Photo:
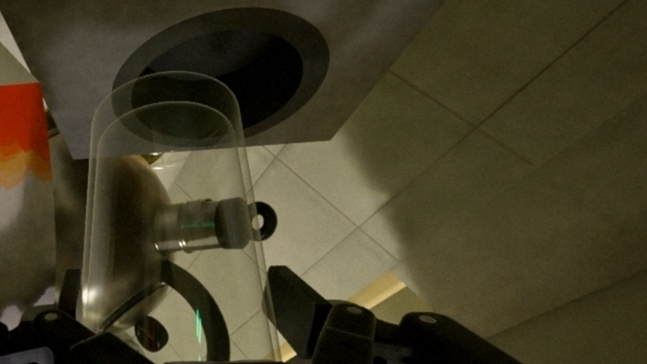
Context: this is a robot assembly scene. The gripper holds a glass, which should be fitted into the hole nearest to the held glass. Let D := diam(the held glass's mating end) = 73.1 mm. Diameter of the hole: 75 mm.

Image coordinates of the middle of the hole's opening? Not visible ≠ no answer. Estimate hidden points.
(212, 95)
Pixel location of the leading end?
(162, 118)
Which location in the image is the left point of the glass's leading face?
(96, 128)
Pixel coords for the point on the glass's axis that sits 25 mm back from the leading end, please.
(165, 166)
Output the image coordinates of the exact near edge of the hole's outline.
(216, 31)
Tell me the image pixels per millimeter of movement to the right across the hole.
2.3
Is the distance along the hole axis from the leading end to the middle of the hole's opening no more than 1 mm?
no
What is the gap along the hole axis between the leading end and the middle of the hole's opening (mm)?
6
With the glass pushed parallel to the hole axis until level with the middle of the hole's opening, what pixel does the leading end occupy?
(162, 105)
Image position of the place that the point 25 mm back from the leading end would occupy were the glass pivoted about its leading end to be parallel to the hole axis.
(163, 166)
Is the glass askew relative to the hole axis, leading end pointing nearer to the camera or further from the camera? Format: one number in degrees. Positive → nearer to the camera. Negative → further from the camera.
-1
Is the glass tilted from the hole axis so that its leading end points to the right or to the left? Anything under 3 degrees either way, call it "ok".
ok
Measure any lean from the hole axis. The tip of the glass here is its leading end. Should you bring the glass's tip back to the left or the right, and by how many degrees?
The right, 2°
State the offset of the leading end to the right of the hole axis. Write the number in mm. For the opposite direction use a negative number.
-23
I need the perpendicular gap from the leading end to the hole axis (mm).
23
